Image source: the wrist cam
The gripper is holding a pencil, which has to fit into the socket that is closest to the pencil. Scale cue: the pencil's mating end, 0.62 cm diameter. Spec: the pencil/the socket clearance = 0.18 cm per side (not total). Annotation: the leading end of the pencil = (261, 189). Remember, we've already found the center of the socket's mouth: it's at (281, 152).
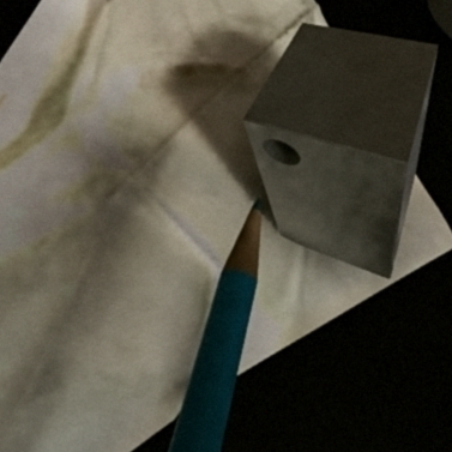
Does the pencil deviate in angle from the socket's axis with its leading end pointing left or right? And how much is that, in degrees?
Left, 10.9°
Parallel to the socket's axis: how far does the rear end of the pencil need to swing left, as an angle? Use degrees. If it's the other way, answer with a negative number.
10.9
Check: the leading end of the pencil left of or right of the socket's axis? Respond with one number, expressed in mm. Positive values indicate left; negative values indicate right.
0
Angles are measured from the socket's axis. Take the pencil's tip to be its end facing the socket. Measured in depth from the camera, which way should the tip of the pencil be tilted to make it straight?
Toward the camera
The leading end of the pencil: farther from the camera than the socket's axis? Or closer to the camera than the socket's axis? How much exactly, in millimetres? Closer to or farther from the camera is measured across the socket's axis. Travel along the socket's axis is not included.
Farther, 2 mm
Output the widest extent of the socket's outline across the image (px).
42 px
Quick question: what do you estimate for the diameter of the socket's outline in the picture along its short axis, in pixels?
20 px
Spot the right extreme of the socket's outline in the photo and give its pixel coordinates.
(299, 162)
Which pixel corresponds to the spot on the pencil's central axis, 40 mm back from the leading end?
(204, 414)
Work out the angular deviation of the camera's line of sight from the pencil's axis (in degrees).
57.0°
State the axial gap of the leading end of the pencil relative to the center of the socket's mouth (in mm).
9 mm
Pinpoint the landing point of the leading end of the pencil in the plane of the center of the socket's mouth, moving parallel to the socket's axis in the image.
(278, 155)
